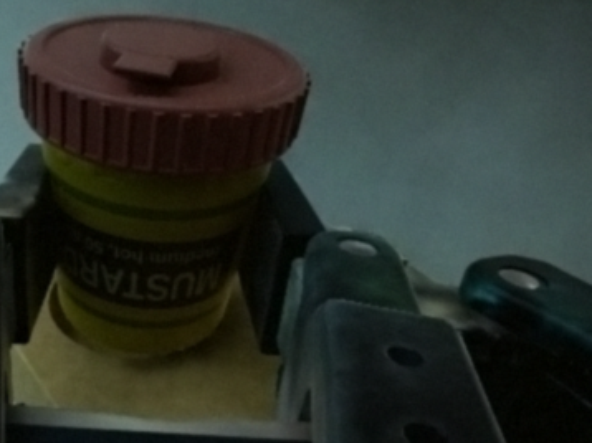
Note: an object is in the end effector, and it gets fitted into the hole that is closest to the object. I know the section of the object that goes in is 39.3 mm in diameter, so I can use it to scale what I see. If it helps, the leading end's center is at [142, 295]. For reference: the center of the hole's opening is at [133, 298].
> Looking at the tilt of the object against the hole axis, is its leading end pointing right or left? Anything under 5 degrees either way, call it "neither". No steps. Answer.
neither
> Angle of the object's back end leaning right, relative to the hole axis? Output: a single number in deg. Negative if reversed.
1.2
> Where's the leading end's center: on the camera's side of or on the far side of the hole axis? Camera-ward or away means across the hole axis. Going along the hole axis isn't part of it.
Camera's side
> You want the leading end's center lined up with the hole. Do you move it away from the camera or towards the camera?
Away
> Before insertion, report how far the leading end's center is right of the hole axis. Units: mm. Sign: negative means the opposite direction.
2.1
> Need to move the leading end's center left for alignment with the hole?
Yes
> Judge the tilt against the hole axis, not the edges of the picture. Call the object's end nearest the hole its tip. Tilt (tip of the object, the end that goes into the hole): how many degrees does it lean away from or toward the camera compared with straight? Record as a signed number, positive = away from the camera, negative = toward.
3.1°
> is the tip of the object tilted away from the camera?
yes
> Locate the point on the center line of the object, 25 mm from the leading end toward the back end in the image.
[151, 202]
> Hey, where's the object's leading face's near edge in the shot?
[139, 356]
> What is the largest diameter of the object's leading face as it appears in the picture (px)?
166
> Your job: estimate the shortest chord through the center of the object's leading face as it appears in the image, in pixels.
109
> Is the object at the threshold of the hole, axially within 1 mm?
No
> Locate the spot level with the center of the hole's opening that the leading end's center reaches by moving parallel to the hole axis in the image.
[141, 316]
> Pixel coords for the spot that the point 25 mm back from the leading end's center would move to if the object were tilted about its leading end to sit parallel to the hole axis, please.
[149, 198]
